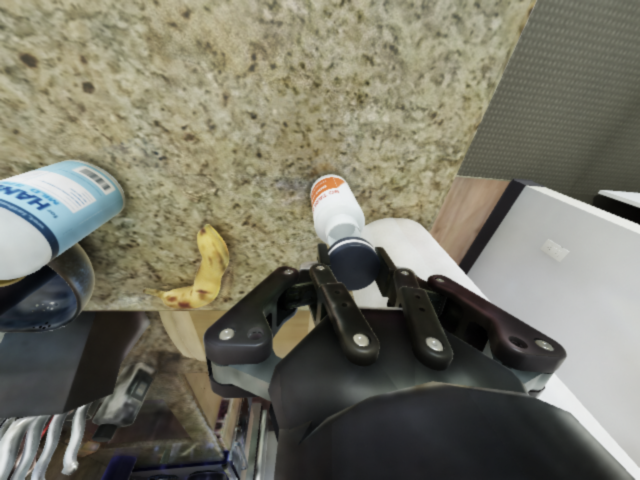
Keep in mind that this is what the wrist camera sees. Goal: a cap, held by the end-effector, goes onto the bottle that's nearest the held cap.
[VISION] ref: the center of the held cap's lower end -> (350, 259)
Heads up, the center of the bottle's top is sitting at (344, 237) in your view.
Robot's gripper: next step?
Swing the cap's tail end 10 deg farther from the camera, pivoting on its leading end. Shift the cap 2.2 mm farther from the camera. Then push it straight on.
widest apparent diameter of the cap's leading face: 51 px
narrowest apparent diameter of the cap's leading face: 43 px
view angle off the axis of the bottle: 36 deg
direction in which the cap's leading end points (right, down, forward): [-0.02, -0.44, 0.90]
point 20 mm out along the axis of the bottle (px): (348, 250)
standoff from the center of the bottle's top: 33.2 mm
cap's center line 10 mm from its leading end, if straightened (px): (353, 268)
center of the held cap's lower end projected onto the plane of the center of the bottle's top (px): (343, 235)
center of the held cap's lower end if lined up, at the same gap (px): (351, 261)
